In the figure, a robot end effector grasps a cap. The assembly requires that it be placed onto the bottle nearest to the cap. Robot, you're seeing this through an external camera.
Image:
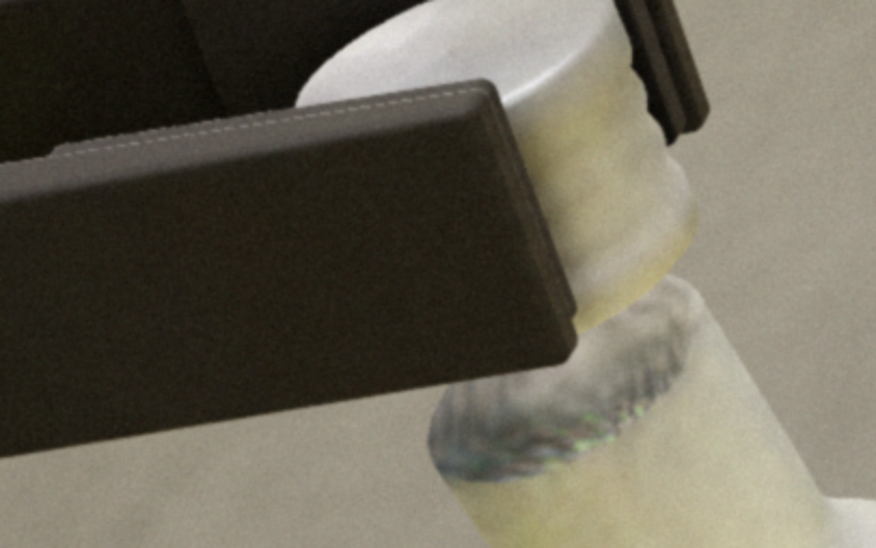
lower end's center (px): [544, 281]
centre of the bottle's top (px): [565, 378]
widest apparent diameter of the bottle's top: 315 px
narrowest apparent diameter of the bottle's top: 155 px
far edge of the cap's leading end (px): [505, 227]
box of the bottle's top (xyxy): [427, 272, 705, 487]
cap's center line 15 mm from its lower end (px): [478, 129]
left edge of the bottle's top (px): [431, 463]
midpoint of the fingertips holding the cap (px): [589, 111]
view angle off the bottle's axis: 60.5°
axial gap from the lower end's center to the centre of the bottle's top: 9.8 mm
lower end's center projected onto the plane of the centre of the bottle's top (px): [598, 366]

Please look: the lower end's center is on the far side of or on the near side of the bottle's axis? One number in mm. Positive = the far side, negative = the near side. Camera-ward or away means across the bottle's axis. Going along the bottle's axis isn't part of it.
-1.4

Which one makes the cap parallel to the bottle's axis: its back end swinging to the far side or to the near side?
near side

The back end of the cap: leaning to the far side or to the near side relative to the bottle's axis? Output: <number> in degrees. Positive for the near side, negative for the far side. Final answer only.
-4.9

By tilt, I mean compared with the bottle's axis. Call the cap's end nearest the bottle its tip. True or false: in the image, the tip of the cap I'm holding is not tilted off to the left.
False
